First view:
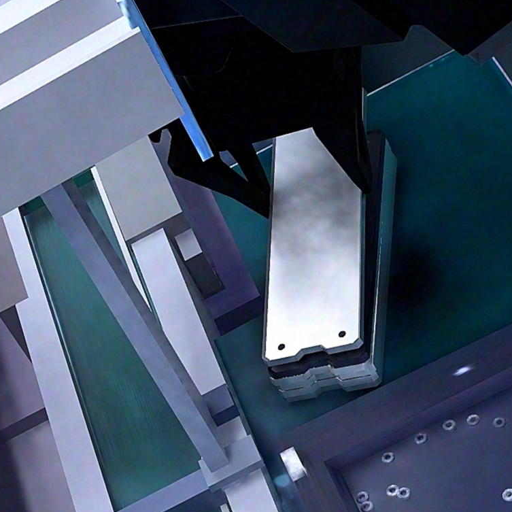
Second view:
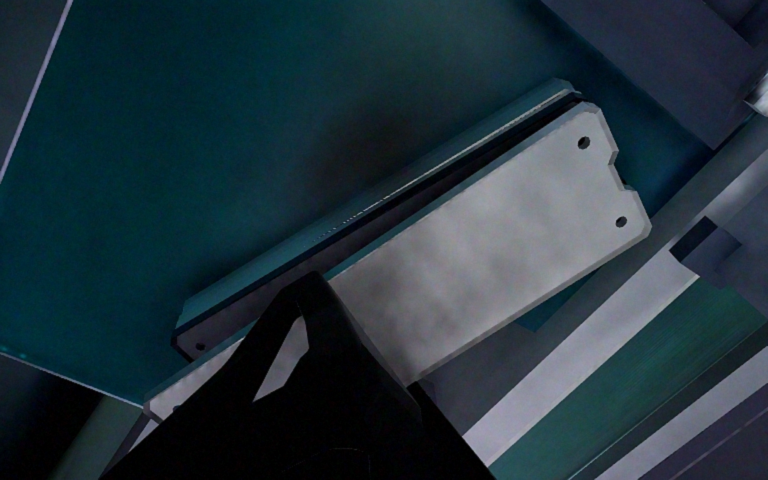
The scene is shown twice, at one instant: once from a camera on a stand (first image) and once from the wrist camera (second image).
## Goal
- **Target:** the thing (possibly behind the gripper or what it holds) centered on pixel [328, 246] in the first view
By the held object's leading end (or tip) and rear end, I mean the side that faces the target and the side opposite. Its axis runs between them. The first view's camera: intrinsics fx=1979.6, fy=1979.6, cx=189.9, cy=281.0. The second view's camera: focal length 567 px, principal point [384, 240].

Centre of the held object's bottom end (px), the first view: [317, 222]
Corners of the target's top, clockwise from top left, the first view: [294, 149], [384, 128], [367, 357], [267, 376]
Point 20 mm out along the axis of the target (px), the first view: [315, 220]
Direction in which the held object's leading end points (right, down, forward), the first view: [0.43, 0.55, 0.71]
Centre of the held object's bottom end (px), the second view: [396, 311]
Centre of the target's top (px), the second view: [394, 281]
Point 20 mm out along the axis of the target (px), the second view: [397, 317]
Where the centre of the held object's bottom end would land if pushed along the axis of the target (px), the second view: [393, 279]
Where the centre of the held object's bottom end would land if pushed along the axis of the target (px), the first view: [329, 246]

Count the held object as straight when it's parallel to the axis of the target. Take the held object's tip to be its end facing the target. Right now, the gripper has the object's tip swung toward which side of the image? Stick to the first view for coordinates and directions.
Right

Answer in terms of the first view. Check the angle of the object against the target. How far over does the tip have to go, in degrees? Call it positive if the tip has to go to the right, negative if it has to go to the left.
-5°

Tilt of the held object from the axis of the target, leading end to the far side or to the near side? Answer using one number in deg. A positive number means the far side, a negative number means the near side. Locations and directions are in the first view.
+7

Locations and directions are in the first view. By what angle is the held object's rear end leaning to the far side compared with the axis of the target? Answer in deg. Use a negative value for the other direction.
-7

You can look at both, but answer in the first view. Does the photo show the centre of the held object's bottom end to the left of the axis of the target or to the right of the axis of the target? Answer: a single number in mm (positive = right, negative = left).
+0.6

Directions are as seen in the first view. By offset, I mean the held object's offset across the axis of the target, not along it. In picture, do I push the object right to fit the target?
No

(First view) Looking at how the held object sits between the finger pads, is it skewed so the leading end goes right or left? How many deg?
Can't tell exactly from this view: somewhere between 26° left and 3° right. A closer look or another angle would help.
